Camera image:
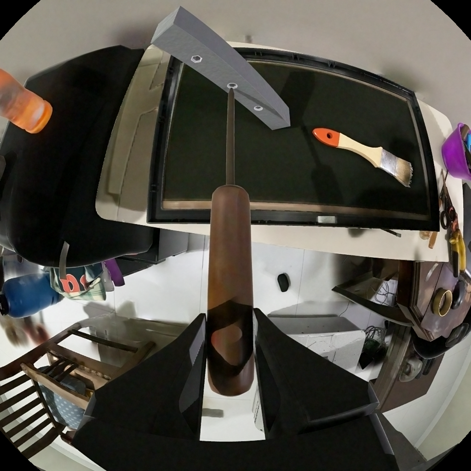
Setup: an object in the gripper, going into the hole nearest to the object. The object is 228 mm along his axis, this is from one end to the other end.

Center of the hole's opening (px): (232, 86)
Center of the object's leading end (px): (231, 88)
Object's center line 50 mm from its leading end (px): (230, 125)
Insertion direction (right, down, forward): [0.02, -1.00, 0.00]
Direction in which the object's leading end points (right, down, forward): [0.00, -0.97, 0.26]
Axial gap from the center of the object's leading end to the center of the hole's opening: 2.0 mm
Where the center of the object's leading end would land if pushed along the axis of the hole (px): (231, 87)
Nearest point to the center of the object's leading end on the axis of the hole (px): (232, 87)
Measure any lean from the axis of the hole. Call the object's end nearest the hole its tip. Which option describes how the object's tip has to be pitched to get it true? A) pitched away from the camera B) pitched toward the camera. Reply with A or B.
B
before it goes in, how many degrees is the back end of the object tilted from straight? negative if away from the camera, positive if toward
+15°
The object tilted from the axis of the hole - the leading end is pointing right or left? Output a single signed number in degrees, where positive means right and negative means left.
-1
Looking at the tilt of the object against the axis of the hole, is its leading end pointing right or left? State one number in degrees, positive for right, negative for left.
-1
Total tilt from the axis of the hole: 15 degrees
